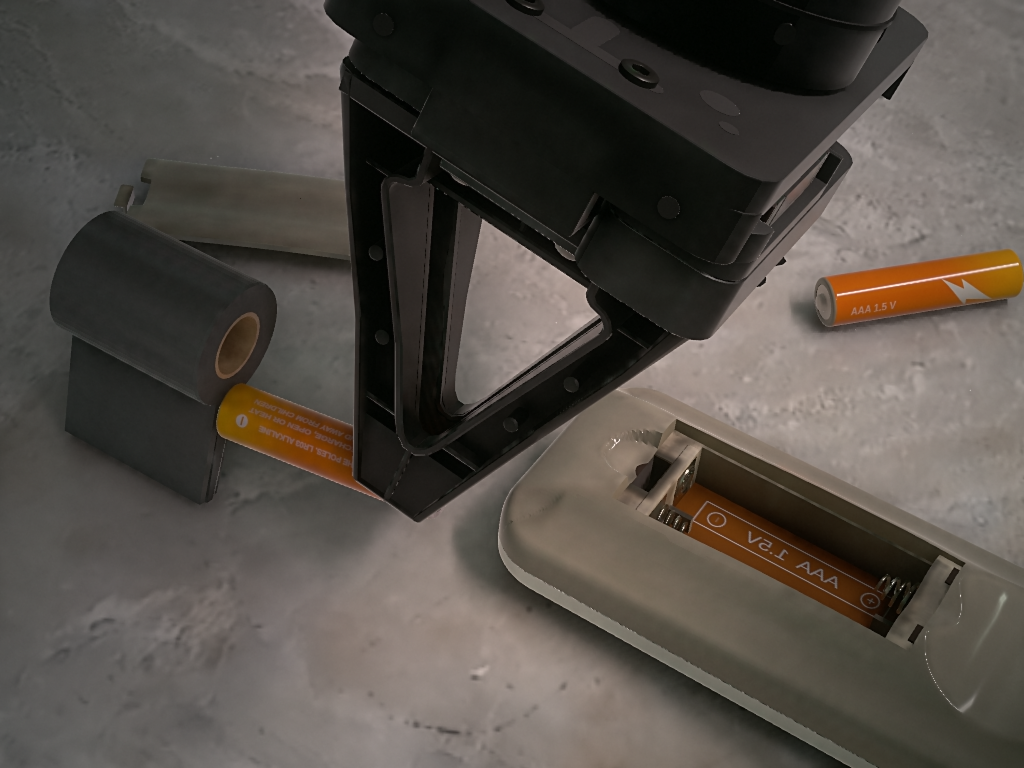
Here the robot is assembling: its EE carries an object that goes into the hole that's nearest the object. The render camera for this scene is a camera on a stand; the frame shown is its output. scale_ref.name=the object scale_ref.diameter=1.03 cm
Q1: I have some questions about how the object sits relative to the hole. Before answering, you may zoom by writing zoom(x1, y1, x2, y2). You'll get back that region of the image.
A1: zoom(110, 240, 390, 520)
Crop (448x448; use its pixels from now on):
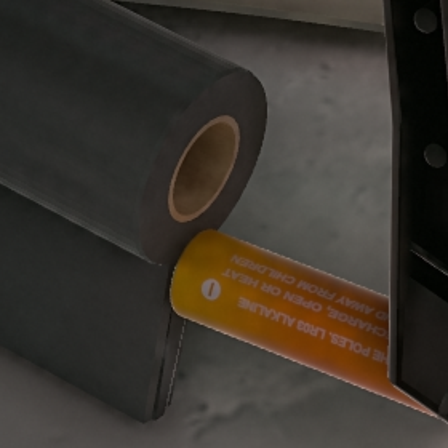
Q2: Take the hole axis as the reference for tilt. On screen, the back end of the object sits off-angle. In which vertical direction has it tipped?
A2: Up
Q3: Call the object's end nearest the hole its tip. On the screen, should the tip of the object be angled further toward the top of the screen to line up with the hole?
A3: Yes
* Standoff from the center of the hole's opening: 1.0 mm
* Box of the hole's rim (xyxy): [172, 122, 235, 215]
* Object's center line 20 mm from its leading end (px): [345, 330]
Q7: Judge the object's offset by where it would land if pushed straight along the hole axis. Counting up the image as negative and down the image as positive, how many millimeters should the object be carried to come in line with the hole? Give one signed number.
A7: -10.6 mm
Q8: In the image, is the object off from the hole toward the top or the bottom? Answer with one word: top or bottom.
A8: bottom
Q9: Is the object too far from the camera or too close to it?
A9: Too far from the camera, by 7.0 mm.
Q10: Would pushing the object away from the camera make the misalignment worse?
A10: Yes
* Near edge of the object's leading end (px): [172, 261]
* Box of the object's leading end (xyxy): [165, 226, 216, 314]
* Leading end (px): [191, 270]
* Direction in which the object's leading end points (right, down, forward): [-0.89, -0.32, 0.33]
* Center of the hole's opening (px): [204, 168]
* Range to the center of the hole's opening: 36.4 cm
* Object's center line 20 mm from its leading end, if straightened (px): [338, 348]
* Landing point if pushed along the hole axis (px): [183, 266]
